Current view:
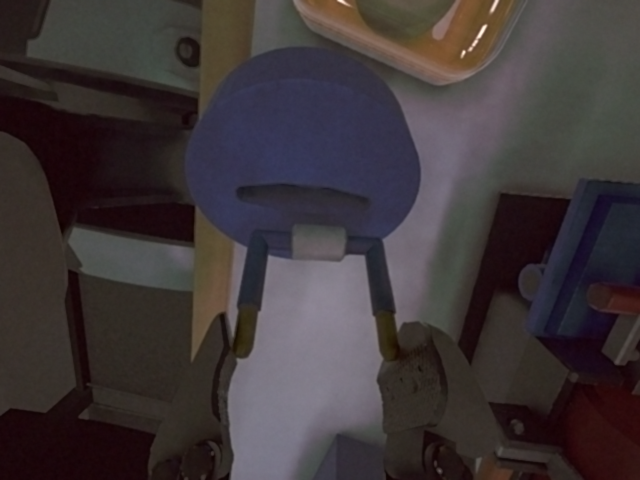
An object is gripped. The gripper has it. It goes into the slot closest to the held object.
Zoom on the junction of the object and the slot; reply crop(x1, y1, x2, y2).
crop(140, 110, 430, 400)
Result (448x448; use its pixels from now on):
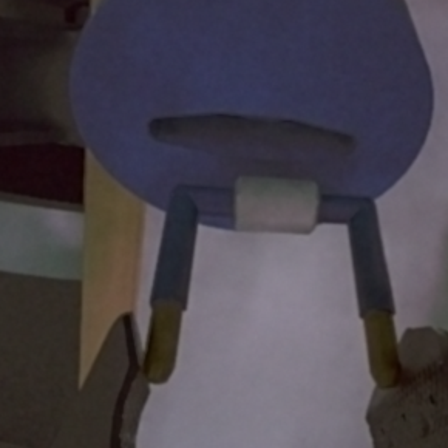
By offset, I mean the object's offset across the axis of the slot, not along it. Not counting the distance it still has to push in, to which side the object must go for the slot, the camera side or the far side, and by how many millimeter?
To the camera side, 11.8 mm.
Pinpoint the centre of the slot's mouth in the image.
(254, 138)
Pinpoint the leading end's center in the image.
(274, 184)
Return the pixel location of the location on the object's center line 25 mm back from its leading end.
(275, 244)
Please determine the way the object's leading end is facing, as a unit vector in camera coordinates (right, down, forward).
[-0.01, -0.79, 0.61]
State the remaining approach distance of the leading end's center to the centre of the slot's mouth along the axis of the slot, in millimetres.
10.5 mm
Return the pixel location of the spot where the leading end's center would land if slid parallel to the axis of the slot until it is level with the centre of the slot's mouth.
(275, 162)
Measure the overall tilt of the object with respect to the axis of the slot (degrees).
1°
